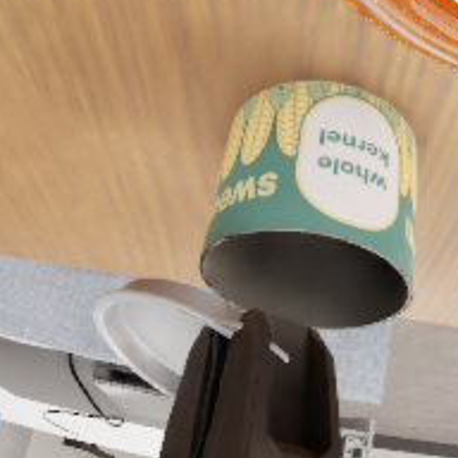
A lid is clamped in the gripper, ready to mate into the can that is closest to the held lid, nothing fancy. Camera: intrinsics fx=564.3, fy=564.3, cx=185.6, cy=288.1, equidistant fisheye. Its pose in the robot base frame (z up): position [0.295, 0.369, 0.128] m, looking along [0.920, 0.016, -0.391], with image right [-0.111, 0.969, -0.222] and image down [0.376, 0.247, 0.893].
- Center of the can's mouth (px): [304, 286]
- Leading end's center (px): [208, 346]
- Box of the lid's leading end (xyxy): [118, 277, 305, 403]
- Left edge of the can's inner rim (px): [202, 267]
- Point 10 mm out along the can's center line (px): [300, 316]
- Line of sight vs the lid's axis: 67 degrees
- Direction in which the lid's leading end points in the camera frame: [0.47, -0.76, 0.46]
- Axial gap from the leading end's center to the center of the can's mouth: 24.3 mm
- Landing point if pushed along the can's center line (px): [224, 271]

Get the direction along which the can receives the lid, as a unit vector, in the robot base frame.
[0.00, 0.00, -1.00]

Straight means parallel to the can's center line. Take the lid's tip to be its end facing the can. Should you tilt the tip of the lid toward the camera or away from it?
toward

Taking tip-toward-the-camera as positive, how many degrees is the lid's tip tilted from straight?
-8 degrees

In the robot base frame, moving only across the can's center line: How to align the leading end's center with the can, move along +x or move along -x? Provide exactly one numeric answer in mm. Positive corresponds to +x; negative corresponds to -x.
-4.0

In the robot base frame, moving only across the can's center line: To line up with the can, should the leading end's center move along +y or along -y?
+y

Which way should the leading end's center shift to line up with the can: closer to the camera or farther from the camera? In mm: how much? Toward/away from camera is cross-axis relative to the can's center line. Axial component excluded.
0.1 mm closer

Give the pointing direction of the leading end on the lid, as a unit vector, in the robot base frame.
[0.08, 0.28, -0.96]

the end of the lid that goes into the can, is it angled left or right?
right

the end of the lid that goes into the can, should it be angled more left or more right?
left
